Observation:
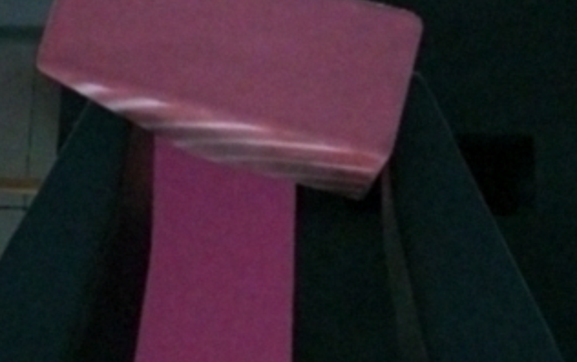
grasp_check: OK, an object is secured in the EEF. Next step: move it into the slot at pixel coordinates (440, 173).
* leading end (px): (285, 142)
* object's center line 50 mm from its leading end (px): (256, 92)
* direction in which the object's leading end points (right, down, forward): [0.04, 0.19, 0.98]

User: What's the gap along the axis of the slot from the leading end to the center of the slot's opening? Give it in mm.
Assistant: Hard to tell when looking along the axis: probably 0 to 8 mm. A look from the side would help.
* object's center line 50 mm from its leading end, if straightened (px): (254, 93)
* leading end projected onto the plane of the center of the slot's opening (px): (286, 143)

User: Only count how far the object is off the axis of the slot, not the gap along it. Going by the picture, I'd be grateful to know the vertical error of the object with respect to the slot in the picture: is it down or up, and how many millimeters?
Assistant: Up, 4.2 mm

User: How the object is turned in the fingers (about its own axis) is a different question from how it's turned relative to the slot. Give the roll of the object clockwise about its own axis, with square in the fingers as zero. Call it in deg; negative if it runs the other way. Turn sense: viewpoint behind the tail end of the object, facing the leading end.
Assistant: 16

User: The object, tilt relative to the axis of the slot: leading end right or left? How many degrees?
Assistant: 0°

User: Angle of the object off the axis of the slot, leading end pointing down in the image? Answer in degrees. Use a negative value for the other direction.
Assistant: 0

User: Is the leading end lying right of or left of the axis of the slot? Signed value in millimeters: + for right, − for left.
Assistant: -21.6

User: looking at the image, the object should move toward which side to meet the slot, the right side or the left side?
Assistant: the right side

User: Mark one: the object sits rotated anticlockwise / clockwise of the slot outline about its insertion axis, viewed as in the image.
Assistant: clockwise

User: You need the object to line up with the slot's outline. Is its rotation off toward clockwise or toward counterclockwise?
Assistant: It's off toward clockwise.
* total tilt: 0°
